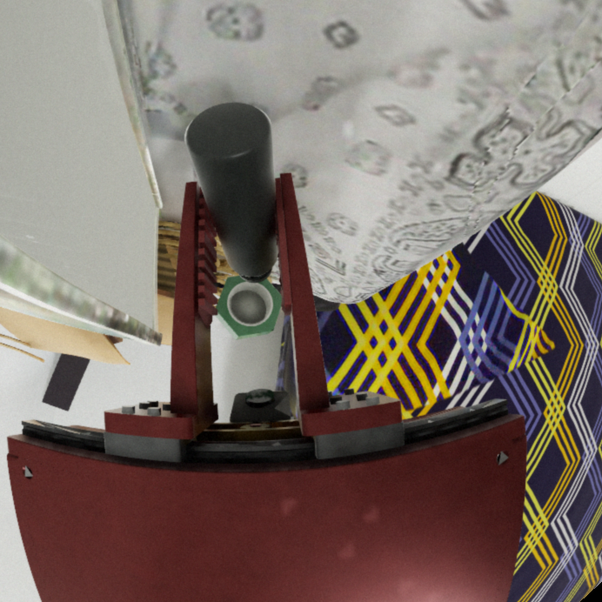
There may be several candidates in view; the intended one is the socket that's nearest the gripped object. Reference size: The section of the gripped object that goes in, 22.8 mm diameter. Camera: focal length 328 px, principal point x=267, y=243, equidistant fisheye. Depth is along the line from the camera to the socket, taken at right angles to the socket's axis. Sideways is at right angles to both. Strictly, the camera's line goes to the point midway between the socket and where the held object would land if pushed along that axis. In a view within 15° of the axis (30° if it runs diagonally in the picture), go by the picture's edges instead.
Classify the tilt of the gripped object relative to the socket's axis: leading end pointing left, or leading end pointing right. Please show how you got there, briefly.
Leading end at x=255, y=267
50 mm back along its center line: x=241, y=206
If it were straight, that would be at x=275, y=221
The difference has a component of 37.0 px left
At about 2.91 px/mm, that's 37.0 / 2.91 = 12.7 mm
Its back end leans asin(12.7 / 50) = 15° that way, so its leading end points right
Answer: right
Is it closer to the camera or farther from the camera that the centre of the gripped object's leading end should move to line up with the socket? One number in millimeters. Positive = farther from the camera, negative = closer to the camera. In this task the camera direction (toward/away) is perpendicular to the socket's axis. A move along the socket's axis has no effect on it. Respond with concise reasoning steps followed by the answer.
Leading end at x=255, y=267, socket at x=250, y=303
Gap along the axis ≈ 34.9 mm
Pushed straight in, it lands at x=246, y=286
Its miss has a component of 13.6 px farther from the camera
Scale that way ≈ 1.67 px/mm
Offset = 13.6 / 1.67 = 8.1 mm
Answer: -8.1
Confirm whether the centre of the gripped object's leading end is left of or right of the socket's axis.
left
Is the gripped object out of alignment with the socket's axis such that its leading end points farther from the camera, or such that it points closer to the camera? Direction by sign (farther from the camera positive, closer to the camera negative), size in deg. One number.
0
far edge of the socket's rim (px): x=259, y=285
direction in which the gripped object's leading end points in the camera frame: [0.06, 0.49, 0.87]
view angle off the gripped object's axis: 25 deg
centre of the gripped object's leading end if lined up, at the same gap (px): x=259, y=288
